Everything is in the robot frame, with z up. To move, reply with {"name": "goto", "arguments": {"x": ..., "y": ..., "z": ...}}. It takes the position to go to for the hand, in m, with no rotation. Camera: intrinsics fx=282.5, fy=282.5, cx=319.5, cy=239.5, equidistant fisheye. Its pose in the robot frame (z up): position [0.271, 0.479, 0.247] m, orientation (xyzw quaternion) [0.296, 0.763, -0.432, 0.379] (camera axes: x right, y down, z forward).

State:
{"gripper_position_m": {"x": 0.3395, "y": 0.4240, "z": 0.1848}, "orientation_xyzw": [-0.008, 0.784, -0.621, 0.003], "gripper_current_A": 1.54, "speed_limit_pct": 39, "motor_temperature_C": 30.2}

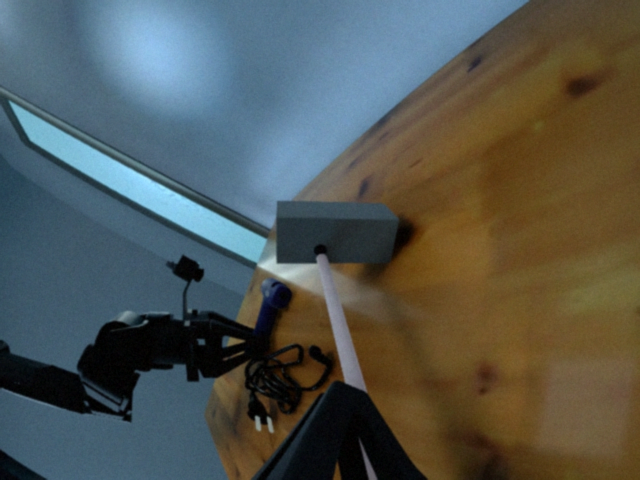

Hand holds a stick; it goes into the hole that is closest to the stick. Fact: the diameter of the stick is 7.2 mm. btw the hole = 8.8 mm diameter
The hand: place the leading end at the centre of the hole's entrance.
{"name": "goto", "arguments": {"x": 0.3353, "y": 0.4230, "z": 0.1884}}
